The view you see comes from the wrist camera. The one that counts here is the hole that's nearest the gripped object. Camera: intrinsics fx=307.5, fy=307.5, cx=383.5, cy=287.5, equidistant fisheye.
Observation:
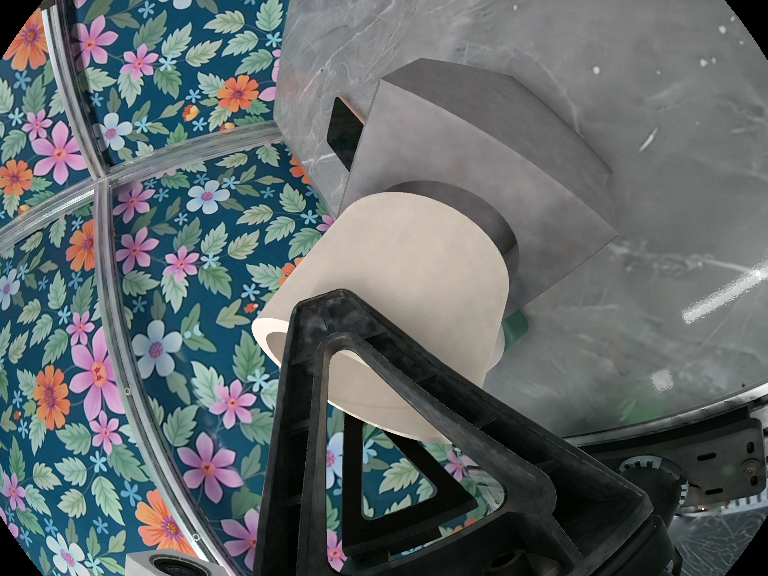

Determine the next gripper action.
Tilt the gripped object's tail end 2 degrees to the right, pivoting on its leading end. Shift the gripped object 5 mm to the right and 10 mm further from the camera. Then guide it straight in.
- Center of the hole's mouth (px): (437, 251)
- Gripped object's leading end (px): (416, 272)
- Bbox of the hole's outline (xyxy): [363, 180, 519, 303]
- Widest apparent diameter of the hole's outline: 163 px
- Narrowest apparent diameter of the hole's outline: 115 px
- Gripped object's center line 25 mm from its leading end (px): (392, 318)
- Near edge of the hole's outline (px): (465, 189)
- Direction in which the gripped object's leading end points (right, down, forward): [0.43, -0.72, 0.55]
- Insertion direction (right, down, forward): [0.39, -0.74, 0.55]
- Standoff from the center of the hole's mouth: 26 mm
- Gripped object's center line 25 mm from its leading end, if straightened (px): (394, 319)
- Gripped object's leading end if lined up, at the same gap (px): (421, 290)
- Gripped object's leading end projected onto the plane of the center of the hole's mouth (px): (433, 234)
